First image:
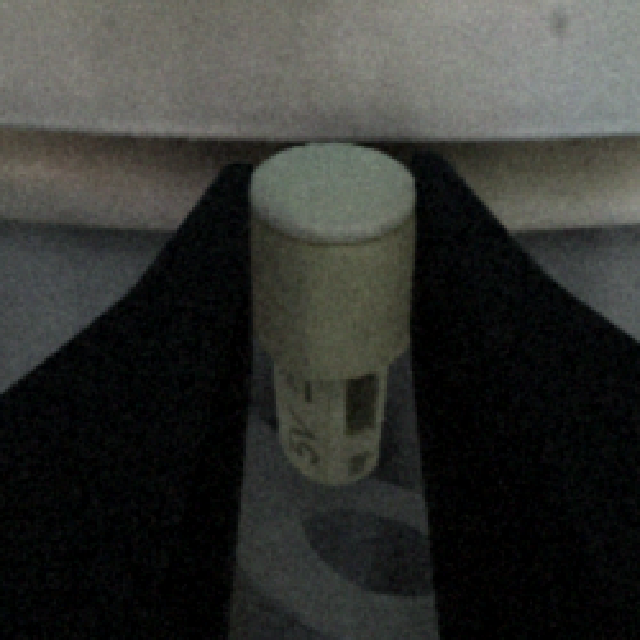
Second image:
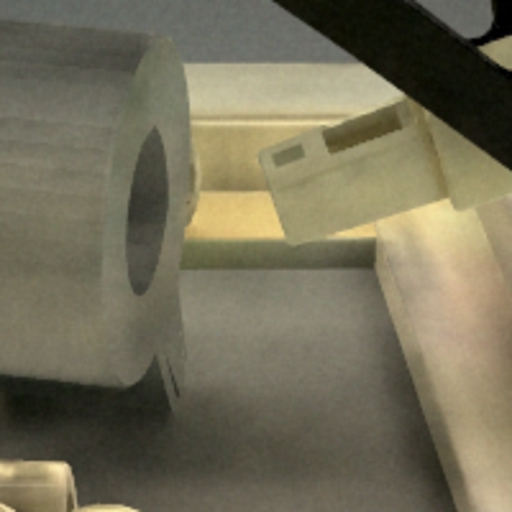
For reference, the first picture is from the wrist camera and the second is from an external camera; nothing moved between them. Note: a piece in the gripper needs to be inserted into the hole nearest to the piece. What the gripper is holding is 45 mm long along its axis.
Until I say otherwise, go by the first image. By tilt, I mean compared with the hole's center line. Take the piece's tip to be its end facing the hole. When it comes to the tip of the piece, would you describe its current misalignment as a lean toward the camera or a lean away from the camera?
Away
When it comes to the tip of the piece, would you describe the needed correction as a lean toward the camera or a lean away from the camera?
Toward
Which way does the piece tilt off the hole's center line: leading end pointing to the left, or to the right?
Right
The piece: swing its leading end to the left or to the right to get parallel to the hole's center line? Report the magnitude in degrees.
12° left
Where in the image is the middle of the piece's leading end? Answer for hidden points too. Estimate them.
[328, 449]
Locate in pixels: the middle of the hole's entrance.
[377, 551]
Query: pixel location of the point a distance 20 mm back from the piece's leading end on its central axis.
[330, 344]
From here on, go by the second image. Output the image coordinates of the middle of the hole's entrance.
[148, 211]
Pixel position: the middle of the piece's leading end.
[272, 200]
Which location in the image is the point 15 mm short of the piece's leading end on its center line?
[378, 163]
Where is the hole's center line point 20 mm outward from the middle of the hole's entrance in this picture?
[296, 226]
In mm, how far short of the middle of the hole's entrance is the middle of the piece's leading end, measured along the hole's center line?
14.0 mm
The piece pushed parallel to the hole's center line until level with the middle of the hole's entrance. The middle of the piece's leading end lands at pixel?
[170, 189]
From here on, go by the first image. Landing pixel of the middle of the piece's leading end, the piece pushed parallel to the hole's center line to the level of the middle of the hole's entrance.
[295, 528]
